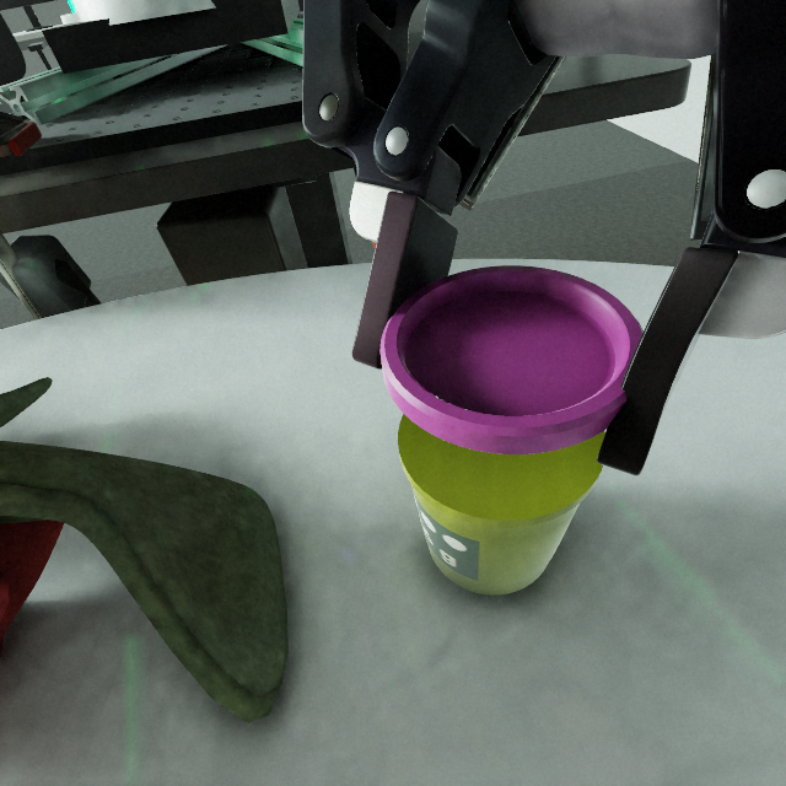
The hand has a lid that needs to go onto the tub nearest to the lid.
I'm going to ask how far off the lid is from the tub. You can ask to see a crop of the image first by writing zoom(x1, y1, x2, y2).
zoom(380, 200, 760, 580)
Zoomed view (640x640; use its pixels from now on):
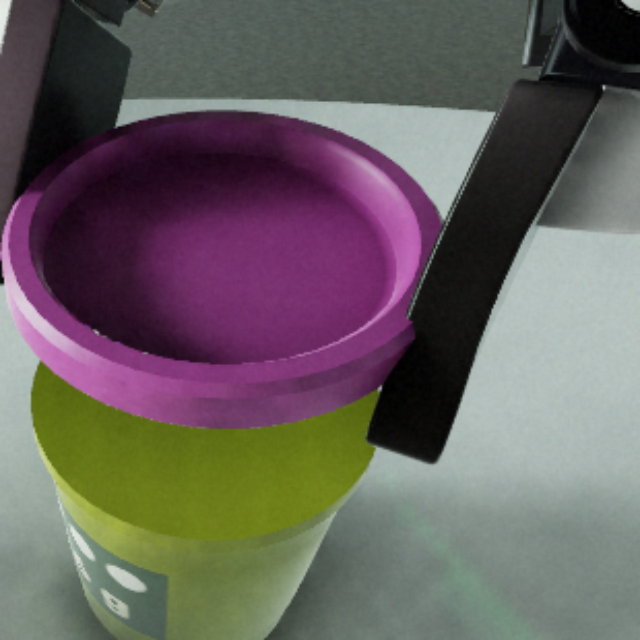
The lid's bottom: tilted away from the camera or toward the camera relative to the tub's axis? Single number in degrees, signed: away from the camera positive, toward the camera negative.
2
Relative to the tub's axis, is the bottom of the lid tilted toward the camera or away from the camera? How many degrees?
2° away
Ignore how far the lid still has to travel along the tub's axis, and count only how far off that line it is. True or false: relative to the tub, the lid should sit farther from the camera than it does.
False
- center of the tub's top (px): (198, 388)
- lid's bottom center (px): (210, 263)
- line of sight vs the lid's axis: 49°
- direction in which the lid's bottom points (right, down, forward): [0.12, 0.70, 0.71]
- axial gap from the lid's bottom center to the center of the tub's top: 20 mm
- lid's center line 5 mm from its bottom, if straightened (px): (212, 230)
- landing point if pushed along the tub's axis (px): (205, 377)
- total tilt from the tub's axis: 2°
